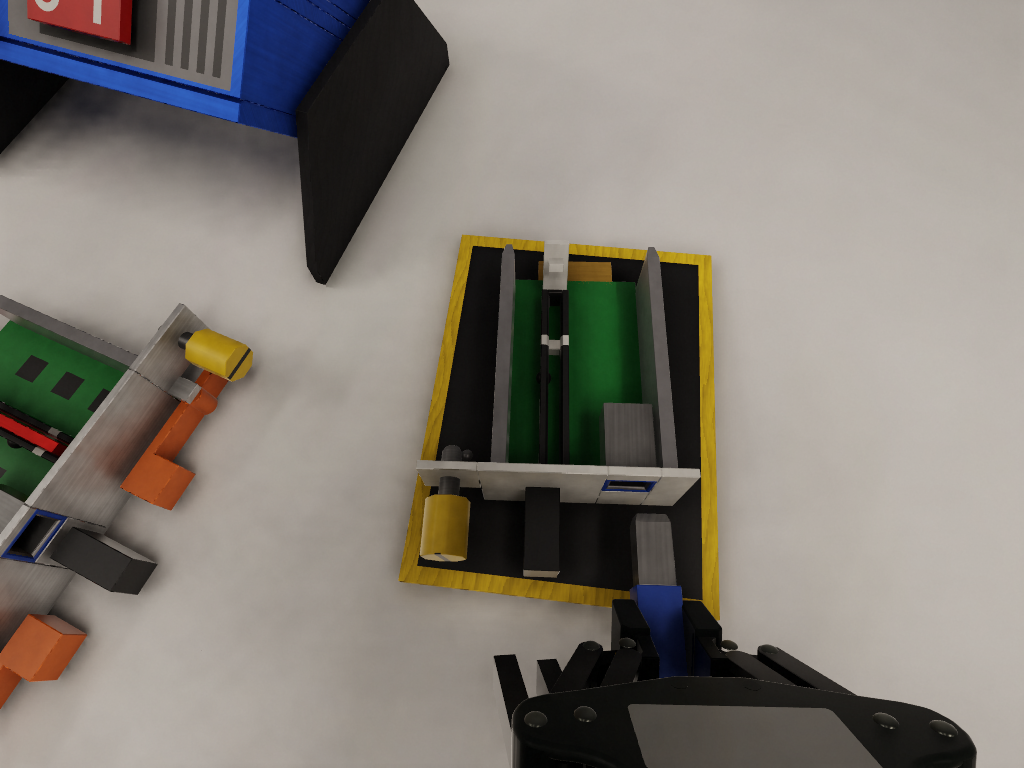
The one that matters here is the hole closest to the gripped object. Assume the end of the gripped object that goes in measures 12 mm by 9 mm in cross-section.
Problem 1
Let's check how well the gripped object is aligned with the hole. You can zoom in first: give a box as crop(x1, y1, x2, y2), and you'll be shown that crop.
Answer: crop(530, 410, 770, 650)
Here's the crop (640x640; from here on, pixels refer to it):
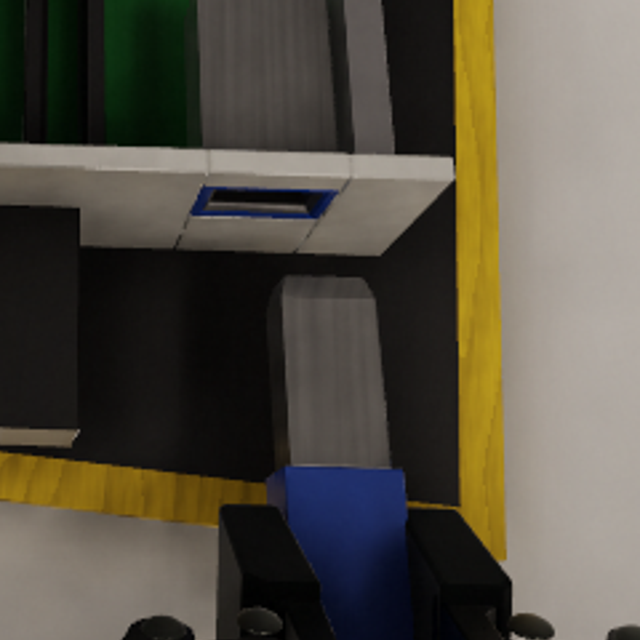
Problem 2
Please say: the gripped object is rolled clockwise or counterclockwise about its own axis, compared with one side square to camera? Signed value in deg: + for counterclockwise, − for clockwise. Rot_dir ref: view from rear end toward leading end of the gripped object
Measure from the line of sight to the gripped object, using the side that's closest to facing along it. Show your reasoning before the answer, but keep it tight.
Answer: Across its leading end, its midline runs from (274, 281) to (361, 283)
Square to the camera, that would run from (273, 283) to (362, 281)
So it's rolled about 13° clockwise
Answer: -13
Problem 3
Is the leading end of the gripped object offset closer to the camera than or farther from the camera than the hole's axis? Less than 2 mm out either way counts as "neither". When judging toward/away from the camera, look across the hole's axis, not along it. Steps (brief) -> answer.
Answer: Leading end at (318, 282), hole at (262, 203)
Gap along the axis ≈ 8.9 mm
Pushed straight in, it lands at (313, 213)
Its miss has a component of 10.7 px farther from the camera
Scale that way ≈ 2.1 px/mm
Offset = 10.7 / 2.1 = 5.1 mm
Answer: Farther
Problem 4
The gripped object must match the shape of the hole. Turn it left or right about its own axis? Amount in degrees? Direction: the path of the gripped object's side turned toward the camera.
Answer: Left, 1°
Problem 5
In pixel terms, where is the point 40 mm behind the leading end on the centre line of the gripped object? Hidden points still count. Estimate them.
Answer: (344, 627)
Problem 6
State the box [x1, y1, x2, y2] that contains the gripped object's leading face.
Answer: [268, 273, 369, 291]
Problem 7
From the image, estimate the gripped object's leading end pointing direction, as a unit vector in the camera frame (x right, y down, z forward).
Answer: [0.03, -0.90, 0.44]
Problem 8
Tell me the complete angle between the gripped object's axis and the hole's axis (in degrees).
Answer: 1°
